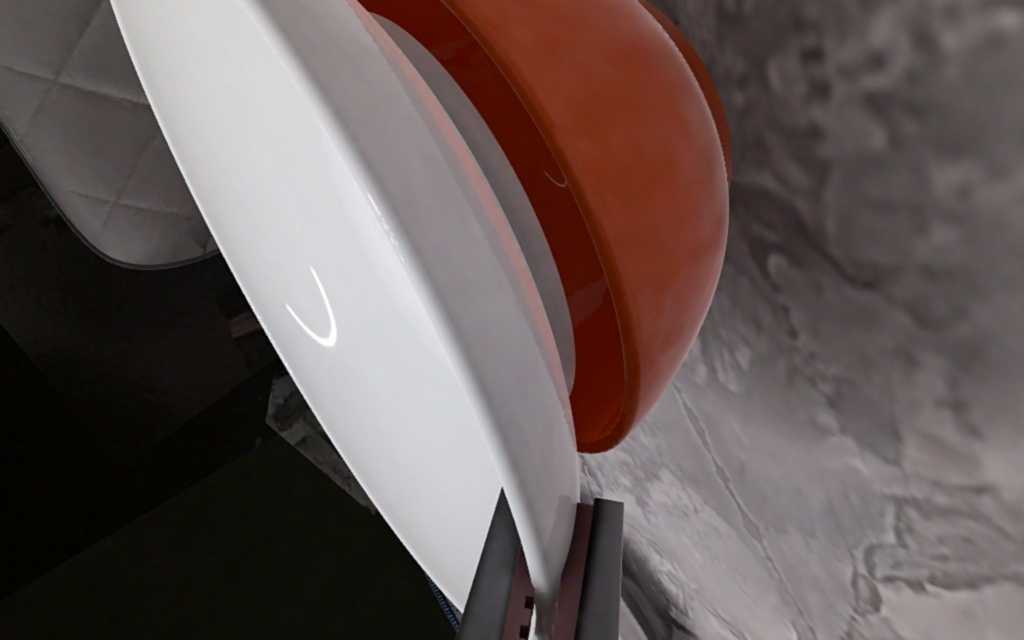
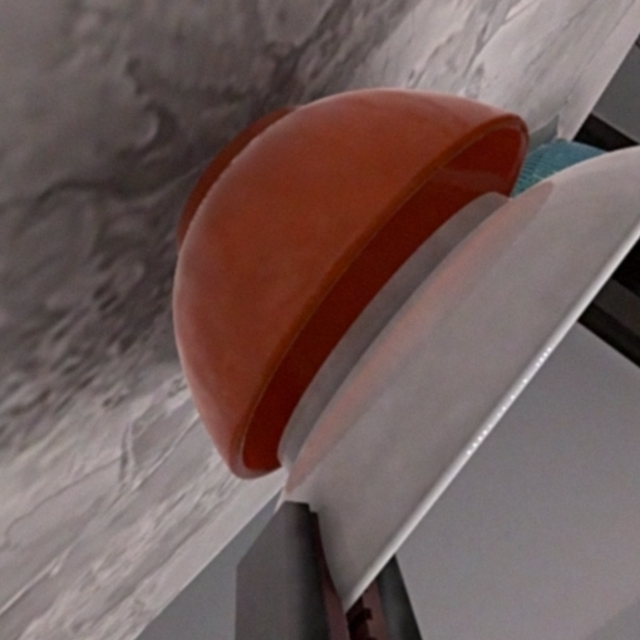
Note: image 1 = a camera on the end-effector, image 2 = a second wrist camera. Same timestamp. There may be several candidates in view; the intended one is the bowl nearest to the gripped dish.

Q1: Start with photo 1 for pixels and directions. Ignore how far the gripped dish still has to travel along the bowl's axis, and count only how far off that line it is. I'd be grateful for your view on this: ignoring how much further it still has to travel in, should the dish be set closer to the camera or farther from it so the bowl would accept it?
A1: farther
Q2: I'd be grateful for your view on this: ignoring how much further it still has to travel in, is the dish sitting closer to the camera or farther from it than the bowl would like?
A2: closer
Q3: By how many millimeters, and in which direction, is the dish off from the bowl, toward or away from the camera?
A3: 4.9 mm toward the camera
